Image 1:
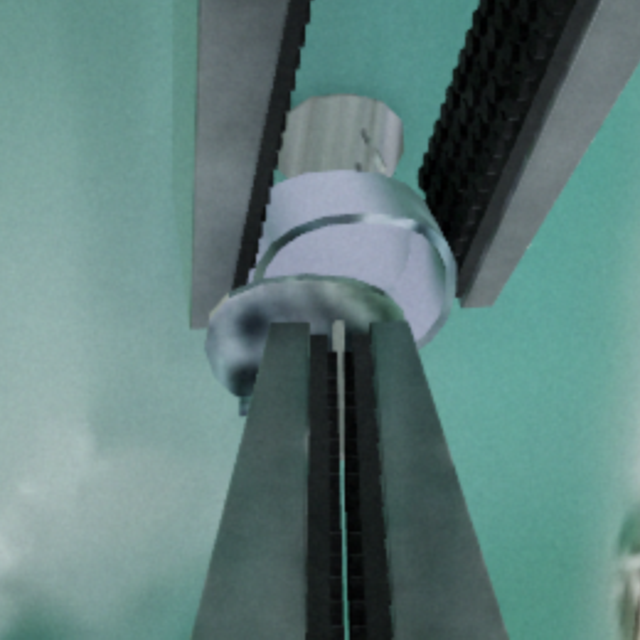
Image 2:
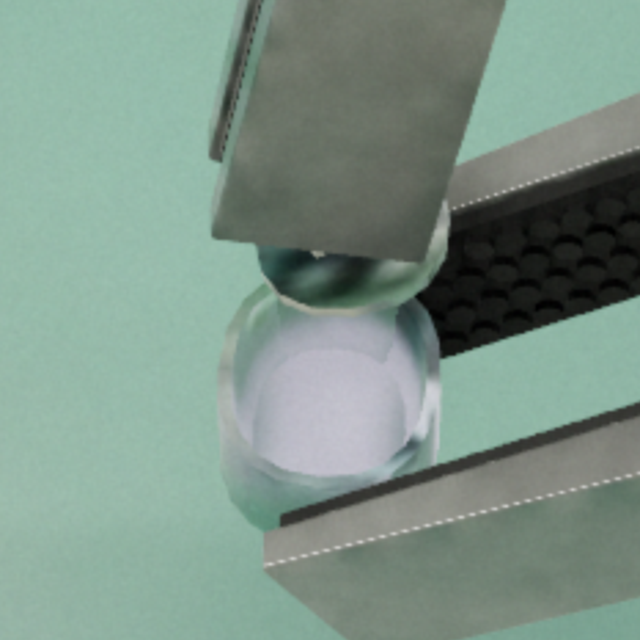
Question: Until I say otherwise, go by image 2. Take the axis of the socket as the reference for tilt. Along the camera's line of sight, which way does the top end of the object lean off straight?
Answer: Away from the camera

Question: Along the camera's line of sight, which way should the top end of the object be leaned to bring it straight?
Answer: Toward the camera

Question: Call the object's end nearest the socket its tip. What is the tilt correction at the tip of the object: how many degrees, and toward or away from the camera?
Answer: 11° away from the camera

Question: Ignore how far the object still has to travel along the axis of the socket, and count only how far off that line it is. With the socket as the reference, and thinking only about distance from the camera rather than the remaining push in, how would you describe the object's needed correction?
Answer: Closer to the camera

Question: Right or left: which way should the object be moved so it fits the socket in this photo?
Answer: left

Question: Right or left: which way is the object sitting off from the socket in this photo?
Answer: right

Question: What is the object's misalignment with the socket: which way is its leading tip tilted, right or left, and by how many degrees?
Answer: Right, 8 degrees

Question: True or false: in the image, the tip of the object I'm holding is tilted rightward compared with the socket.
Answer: True

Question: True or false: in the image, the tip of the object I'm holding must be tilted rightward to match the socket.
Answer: False
